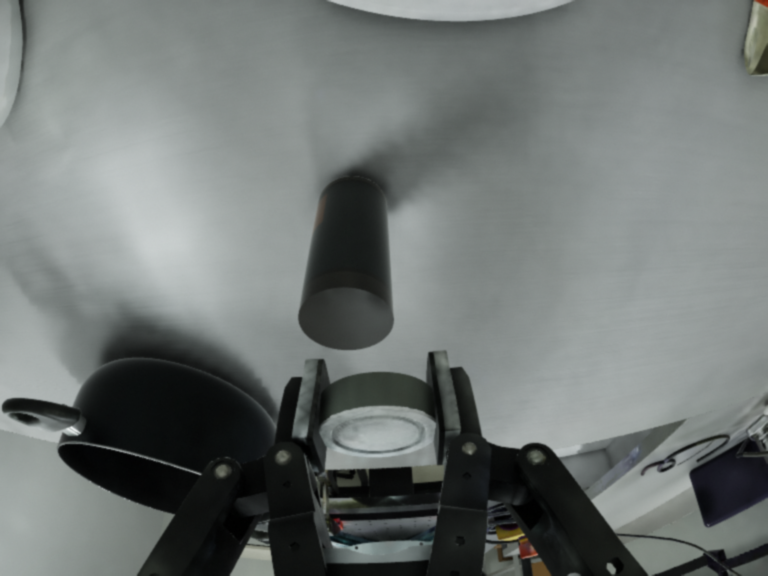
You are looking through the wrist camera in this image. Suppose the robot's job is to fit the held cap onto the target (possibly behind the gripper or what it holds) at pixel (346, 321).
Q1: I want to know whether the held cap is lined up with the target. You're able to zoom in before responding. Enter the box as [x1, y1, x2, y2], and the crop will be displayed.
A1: [280, 250, 520, 490]
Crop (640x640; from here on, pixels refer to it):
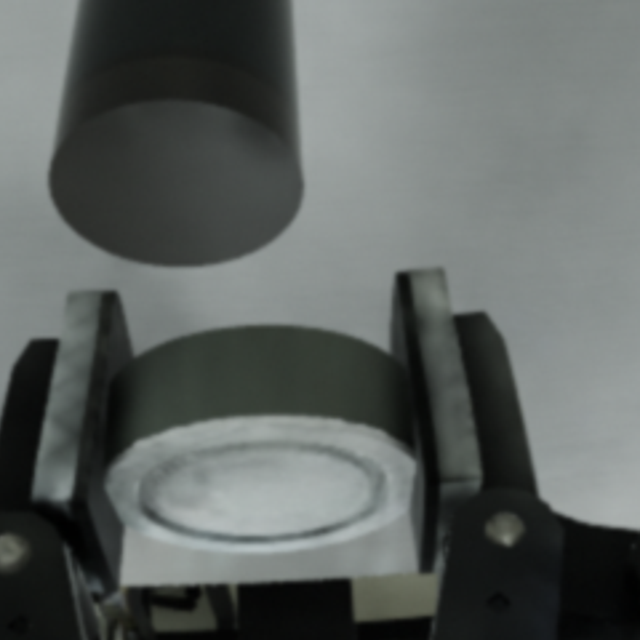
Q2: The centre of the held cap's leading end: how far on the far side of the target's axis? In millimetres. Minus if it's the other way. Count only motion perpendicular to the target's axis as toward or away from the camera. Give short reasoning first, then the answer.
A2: Leading end at (259,407), target at (176,191)
Gap along the axis ≈ 40.3 mm
Pushed straight on, it lands at (254,176)
Its miss has a component of 16.2 px closer to the camera
Scale that way ≈ 4.22 px/mm
Offset = 16.2 / 4.22 = 3.8 mm
Answer: -3.8
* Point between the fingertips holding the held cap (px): (257,312)
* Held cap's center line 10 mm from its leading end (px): (262,476)
